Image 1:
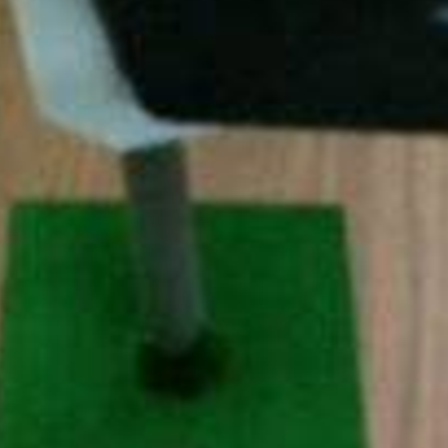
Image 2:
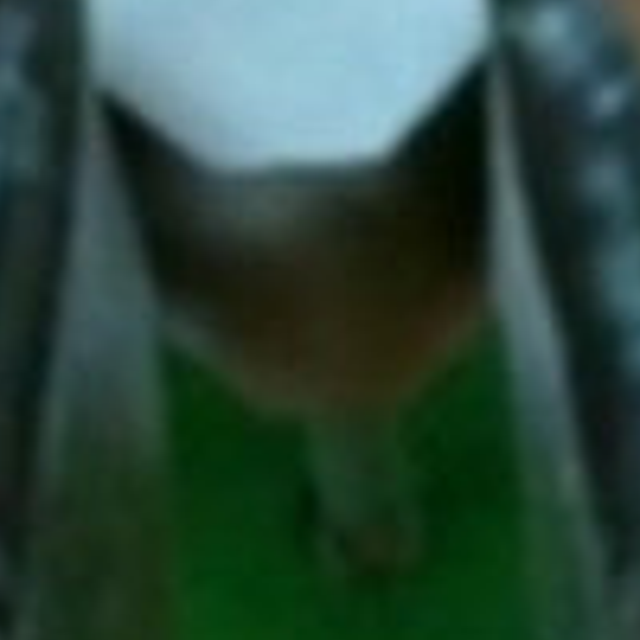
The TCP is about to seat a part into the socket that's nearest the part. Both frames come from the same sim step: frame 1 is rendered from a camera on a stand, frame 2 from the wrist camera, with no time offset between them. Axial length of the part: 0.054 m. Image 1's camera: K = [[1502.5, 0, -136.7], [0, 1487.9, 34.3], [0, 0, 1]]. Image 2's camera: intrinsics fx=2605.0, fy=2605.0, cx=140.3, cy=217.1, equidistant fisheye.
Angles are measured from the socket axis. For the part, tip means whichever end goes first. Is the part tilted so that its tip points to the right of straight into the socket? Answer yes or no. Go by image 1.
yes
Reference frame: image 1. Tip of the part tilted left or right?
Right
